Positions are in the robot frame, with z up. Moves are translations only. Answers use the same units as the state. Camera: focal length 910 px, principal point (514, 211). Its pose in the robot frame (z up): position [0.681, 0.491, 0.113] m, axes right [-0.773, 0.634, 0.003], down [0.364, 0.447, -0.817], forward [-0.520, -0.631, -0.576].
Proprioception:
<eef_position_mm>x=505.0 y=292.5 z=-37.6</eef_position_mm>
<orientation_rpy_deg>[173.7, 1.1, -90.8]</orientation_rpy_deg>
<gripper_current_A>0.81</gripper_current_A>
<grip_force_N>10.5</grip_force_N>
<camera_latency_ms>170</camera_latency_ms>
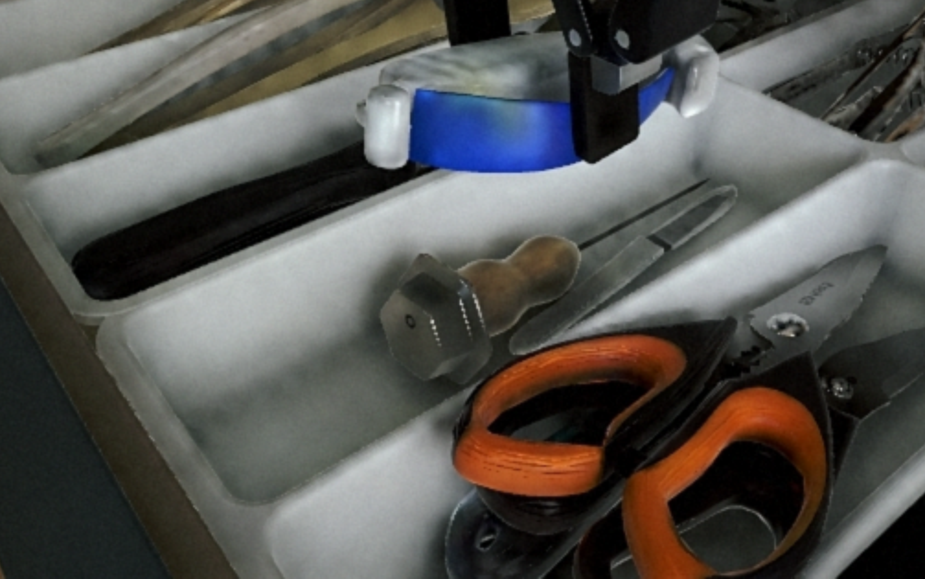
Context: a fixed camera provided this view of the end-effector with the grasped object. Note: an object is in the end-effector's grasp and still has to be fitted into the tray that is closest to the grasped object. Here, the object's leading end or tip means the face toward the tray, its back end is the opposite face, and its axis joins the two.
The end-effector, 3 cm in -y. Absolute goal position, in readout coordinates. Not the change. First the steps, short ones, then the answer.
Now at x=505.0 y=292.5 z=-37.6
Move by x=0.0 y=-30.0 z=0.0
x: 505.0 + 0.0 = 505.0
y: 292.5 - 30.0 = 262.5
z: -37.6 + 0.0 = -37.6
=> x=505.0 y=262.5 z=-37.6

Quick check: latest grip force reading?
10.5 N
